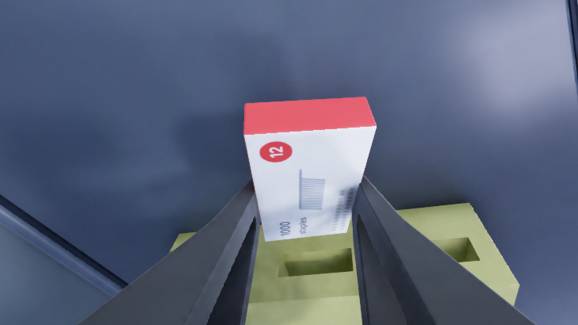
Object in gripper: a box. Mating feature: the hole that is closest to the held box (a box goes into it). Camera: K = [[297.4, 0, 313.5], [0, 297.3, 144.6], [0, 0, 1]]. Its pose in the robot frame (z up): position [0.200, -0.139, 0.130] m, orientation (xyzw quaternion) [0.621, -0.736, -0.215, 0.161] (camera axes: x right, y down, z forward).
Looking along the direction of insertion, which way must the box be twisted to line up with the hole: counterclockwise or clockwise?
clockwise
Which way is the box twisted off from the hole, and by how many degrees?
Counterclockwise, 8°
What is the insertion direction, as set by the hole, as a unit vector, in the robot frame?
[-1.00, 0.00, 0.00]
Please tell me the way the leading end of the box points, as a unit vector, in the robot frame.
[-0.93, 0.22, -0.30]
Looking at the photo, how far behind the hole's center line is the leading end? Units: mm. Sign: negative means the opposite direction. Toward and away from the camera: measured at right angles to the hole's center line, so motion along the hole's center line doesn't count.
0
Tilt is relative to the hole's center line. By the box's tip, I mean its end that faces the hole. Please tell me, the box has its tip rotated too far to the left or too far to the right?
Too far to the left.
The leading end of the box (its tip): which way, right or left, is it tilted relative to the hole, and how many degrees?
Left, 8°
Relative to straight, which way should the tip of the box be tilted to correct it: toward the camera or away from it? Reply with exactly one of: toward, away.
toward
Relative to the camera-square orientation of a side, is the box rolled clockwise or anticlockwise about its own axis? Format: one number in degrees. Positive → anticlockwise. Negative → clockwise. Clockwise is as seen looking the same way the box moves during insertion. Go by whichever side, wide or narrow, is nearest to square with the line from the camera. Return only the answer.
9
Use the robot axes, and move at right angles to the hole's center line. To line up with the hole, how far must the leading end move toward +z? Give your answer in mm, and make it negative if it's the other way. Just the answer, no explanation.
0
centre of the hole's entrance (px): (315, 262)
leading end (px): (304, 223)
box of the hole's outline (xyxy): [277, 247, 353, 277]
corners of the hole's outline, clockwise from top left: (281, 254), (351, 247), (353, 271), (277, 277)
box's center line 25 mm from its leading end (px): (306, 194)
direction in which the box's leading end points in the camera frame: [-0.04, 0.66, 0.75]
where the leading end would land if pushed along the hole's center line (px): (315, 262)
